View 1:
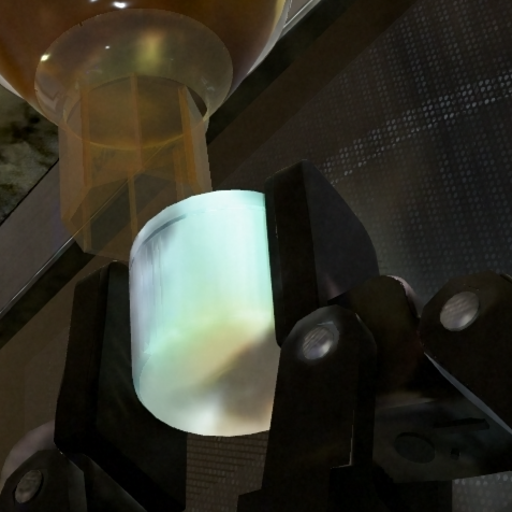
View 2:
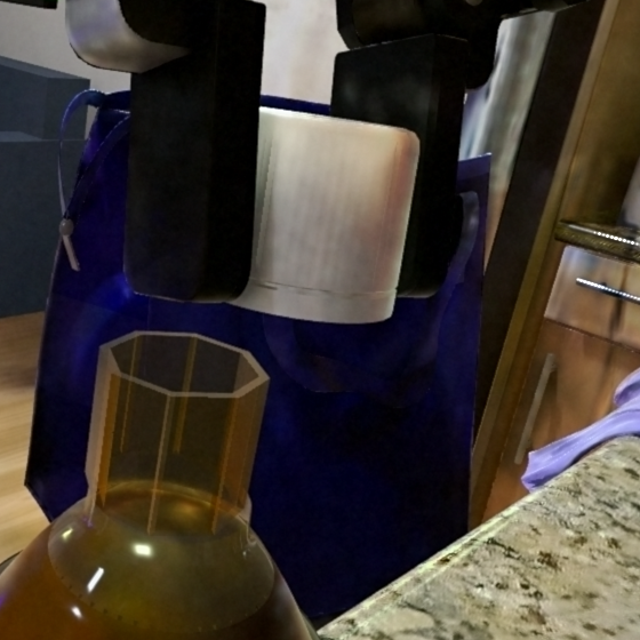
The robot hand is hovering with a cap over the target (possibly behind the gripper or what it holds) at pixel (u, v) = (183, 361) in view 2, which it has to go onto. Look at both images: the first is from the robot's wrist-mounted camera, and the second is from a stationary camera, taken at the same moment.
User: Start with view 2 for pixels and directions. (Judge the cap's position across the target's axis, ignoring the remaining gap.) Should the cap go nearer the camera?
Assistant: Yes
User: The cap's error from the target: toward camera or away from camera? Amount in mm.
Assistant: Away from camera, 3.7 mm.
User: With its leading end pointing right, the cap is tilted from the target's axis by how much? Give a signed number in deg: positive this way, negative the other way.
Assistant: 1
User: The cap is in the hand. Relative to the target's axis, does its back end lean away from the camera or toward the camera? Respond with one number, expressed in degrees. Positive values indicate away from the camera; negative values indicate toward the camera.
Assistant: 5
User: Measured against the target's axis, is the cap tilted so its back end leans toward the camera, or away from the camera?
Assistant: Away
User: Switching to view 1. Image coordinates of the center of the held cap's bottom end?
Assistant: (225, 256)
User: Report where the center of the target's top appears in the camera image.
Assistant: (138, 217)
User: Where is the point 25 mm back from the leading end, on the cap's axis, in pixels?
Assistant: (243, 386)
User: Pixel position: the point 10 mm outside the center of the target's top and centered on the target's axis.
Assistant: (142, 266)
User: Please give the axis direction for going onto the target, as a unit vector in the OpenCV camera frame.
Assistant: [-0.14, -0.76, 0.64]
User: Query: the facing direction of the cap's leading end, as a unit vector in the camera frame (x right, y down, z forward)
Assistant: [-0.13, -0.69, 0.71]
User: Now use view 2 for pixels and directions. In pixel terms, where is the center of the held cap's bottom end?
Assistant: (286, 292)
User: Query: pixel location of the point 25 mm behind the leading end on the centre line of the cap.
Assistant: (317, 116)
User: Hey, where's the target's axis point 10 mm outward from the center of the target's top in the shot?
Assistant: (193, 297)
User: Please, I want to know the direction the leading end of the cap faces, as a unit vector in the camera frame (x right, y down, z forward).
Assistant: [-0.14, 0.95, 0.28]
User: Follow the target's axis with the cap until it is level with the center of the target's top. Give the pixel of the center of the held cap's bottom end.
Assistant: (271, 367)
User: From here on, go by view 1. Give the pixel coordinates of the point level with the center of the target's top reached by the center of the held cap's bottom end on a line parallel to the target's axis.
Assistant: (217, 198)
